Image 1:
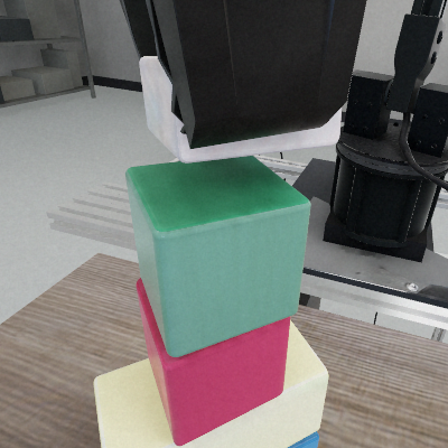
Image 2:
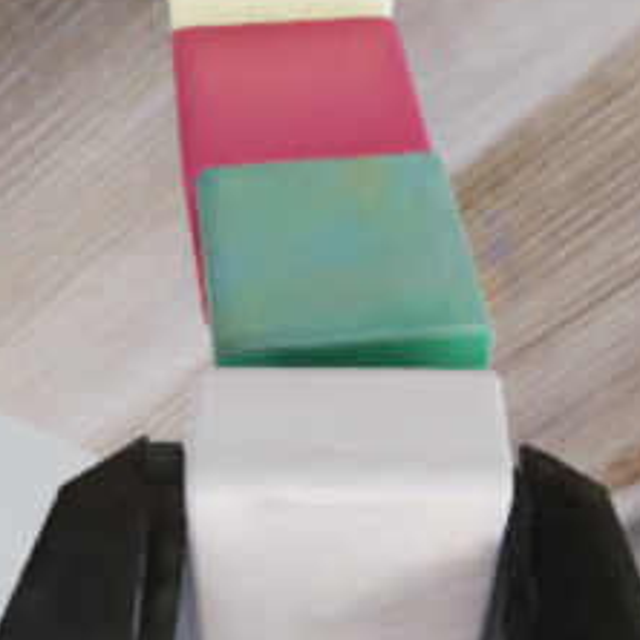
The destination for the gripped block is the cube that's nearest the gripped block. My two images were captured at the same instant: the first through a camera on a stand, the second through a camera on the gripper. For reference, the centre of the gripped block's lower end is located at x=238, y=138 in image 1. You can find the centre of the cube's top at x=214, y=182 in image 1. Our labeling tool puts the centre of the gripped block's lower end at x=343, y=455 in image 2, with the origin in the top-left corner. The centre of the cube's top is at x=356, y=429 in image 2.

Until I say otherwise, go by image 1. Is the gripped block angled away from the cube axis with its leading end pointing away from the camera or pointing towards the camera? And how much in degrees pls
Towards, 6°

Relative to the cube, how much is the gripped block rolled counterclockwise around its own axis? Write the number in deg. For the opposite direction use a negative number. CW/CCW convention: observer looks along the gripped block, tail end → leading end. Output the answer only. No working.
-1

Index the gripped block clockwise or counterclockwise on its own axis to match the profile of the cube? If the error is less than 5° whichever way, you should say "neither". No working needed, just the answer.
neither

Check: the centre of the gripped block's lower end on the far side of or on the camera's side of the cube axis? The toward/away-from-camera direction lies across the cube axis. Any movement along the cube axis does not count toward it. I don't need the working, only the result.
Far side

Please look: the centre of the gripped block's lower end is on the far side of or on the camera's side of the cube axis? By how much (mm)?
Far side, 4.5 mm

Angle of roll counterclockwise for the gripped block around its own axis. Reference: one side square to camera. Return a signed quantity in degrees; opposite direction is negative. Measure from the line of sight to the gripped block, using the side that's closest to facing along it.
21
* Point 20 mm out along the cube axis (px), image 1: x=211, y=78
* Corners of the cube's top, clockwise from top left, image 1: x=122, y=165, x=251, y=151, x=316, y=201, x=152, y=235
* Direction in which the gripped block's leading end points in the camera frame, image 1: [-0.02, 0.92, 0.39]
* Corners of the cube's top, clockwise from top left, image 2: x=213, y=353, x=499, y=328, x=475, y=492, x=228, y=519
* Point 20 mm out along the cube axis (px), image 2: x=382, y=584
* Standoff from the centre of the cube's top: 7.8 mm
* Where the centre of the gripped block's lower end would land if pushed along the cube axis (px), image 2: x=334, y=397
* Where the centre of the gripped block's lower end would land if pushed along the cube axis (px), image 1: x=238, y=174

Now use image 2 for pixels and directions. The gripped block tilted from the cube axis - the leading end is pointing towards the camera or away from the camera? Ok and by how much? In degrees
0°
